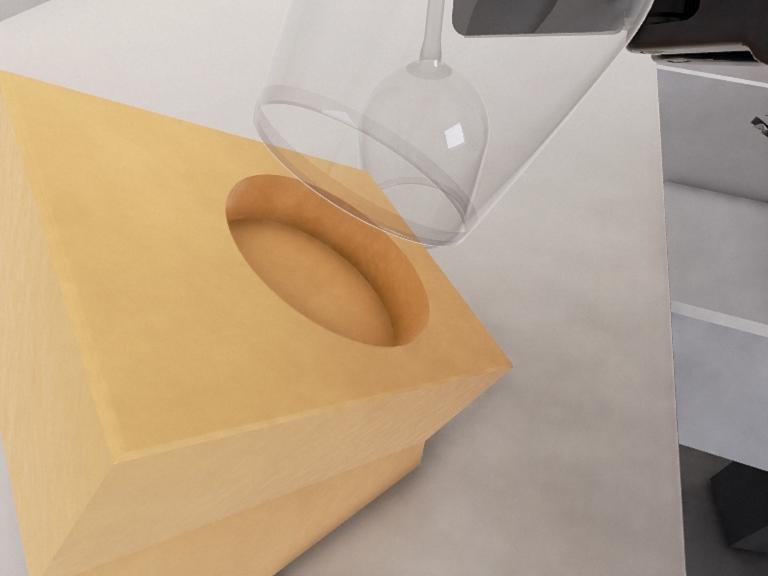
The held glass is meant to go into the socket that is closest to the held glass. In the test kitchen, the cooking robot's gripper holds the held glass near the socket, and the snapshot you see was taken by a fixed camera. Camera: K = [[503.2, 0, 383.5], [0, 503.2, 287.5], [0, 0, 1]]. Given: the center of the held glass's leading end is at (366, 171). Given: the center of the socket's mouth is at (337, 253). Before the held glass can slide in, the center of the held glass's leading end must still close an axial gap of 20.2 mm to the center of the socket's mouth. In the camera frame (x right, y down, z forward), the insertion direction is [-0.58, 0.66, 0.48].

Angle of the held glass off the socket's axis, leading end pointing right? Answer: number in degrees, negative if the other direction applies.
5

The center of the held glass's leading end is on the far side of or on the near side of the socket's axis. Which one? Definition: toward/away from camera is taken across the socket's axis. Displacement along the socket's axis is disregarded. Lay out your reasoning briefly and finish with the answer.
Leading end at (366, 171), socket at (337, 253)
Gap along the axis ≈ 20.2 mm
Pushed straight in, it lands at (318, 236)
Its miss has a component of 2.0 px to the far side
Scale that way ≈ 2.03 px/mm
Offset = 2.0 / 2.03 = 1.0 mm
So: Far side

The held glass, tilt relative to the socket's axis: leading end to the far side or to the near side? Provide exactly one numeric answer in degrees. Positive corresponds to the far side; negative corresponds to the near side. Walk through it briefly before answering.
Leading end at (366, 171)
30 mm back along its center line: (442, 39)
If it were straight, that would be at (454, 48)
The difference has a component of 0.4 px to the far side
At about 0.46 px/mm, that's 0.4 / 0.46 = 0.9 mm
Its tail end leans asin(0.9 / 30) = 2° that way, so its leading end points to the near side
So: -2
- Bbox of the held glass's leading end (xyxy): [251, 103, 465, 248]
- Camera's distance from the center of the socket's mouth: 12.0 cm
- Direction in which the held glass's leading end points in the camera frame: [-0.50, 0.73, 0.47]
